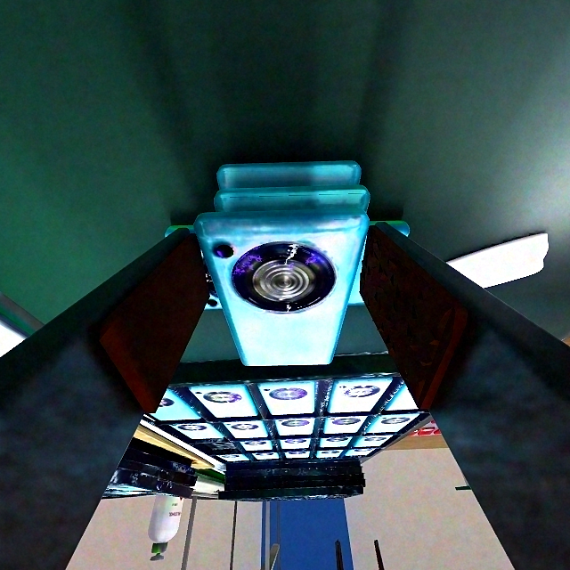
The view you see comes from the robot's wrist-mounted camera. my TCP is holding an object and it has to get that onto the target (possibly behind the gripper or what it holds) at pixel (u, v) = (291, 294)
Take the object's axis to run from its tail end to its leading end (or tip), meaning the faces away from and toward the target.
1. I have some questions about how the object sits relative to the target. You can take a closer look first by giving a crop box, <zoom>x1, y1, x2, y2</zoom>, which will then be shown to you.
<zoom>130, 110, 440, 420</zoom>
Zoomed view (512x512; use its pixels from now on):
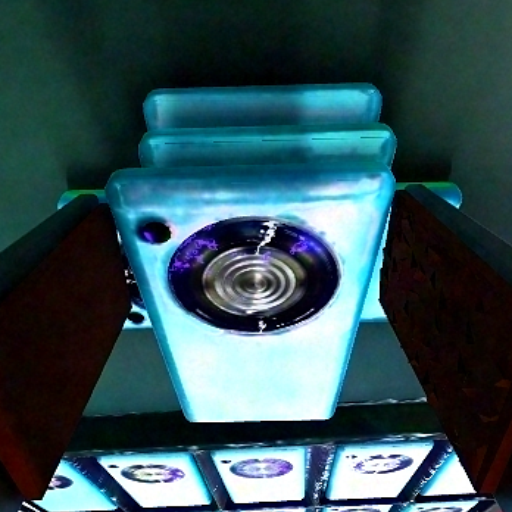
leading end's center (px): [255, 324]
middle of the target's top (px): [267, 304]
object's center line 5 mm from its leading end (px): [256, 339]
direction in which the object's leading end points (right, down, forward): [-0.01, -0.75, 0.66]
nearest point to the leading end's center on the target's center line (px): [268, 324]
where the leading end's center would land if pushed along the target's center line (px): [255, 304]
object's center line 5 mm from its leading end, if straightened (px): [256, 339]
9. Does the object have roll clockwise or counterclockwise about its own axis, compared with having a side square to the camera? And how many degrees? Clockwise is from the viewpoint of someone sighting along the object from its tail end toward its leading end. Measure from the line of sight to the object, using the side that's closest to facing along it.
counterclockwise, 1°
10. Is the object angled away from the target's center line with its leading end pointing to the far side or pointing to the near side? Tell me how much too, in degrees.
0°
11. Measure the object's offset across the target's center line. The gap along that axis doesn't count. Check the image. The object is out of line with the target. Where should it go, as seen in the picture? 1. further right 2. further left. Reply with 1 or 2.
1
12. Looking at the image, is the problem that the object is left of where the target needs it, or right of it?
It's left of it.
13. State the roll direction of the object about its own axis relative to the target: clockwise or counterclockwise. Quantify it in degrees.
0°
